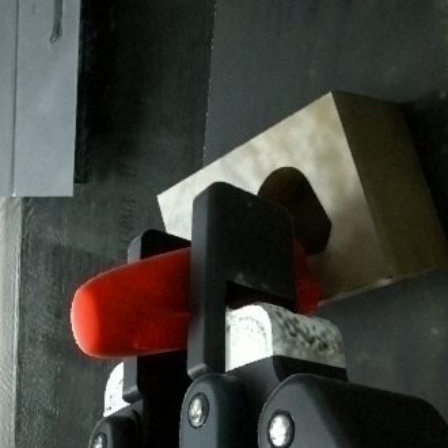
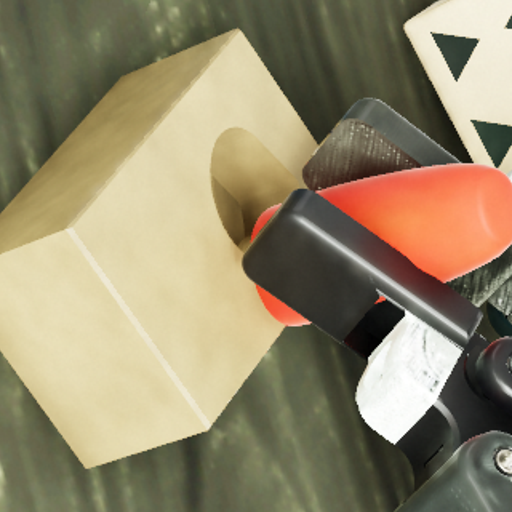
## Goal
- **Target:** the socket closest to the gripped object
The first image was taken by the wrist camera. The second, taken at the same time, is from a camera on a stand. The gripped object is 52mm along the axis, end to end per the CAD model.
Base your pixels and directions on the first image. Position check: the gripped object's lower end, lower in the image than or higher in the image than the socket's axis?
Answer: Lower

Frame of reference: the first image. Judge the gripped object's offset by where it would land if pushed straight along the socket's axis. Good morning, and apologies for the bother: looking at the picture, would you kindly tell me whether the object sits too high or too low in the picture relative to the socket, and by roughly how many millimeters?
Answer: Too low, by 14 mm

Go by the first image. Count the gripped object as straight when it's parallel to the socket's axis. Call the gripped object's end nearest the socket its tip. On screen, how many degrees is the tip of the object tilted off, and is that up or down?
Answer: 2°, up

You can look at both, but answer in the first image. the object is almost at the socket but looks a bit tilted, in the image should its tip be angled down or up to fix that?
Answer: its tip should be angled down.

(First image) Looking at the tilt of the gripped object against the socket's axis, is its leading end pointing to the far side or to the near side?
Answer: Near side

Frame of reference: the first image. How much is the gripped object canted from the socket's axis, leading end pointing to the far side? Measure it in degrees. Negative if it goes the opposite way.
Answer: -5

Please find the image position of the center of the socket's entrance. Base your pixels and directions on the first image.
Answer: (287, 219)

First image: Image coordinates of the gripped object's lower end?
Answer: (288, 280)

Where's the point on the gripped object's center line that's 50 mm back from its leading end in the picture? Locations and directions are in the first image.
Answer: (91, 322)

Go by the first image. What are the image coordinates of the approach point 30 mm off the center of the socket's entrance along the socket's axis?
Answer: (191, 225)

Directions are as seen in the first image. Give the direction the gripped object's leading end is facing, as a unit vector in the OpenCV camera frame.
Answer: [0.72, -0.11, 0.69]

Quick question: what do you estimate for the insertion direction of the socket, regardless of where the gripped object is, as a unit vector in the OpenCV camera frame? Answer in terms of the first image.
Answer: [0.66, -0.07, 0.75]

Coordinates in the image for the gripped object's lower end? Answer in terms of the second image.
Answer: (291, 266)

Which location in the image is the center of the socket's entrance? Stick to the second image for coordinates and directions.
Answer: (255, 193)

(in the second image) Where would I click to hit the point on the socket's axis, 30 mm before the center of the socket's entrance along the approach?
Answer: (385, 145)

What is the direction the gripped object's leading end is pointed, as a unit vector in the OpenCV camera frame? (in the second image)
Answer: [-0.68, 0.20, 0.71]

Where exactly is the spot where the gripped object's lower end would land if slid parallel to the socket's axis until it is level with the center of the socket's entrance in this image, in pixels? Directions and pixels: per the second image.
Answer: (286, 268)

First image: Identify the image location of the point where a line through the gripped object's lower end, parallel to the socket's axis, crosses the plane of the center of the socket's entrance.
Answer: (291, 279)
